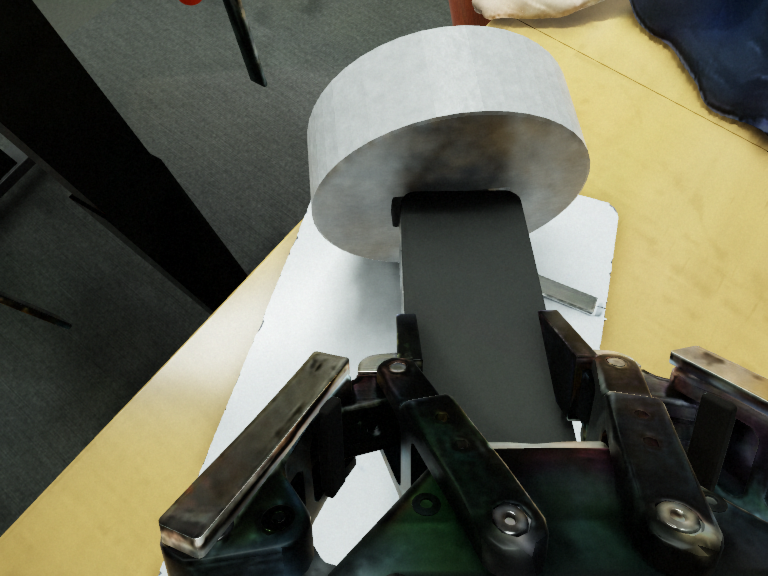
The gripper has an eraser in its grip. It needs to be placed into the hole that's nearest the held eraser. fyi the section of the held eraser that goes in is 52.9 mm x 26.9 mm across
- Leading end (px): (455, 209)
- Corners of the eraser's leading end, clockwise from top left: (405, 190), (513, 188), (500, 227), (404, 228)
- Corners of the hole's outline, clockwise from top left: (391, 197), (511, 186), (496, 217), (390, 227)
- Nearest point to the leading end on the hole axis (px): (449, 217)
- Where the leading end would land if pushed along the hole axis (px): (454, 200)
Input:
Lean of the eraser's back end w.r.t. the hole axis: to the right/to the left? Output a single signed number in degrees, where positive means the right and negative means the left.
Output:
-3
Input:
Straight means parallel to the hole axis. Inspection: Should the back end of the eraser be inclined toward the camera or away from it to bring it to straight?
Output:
The back end should be inclined 13° away from the camera.
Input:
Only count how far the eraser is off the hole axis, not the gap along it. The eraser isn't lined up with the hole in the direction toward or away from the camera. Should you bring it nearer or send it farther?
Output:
Farther
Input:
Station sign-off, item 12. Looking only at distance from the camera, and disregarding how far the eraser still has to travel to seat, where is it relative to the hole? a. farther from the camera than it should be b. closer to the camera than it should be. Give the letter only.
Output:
b
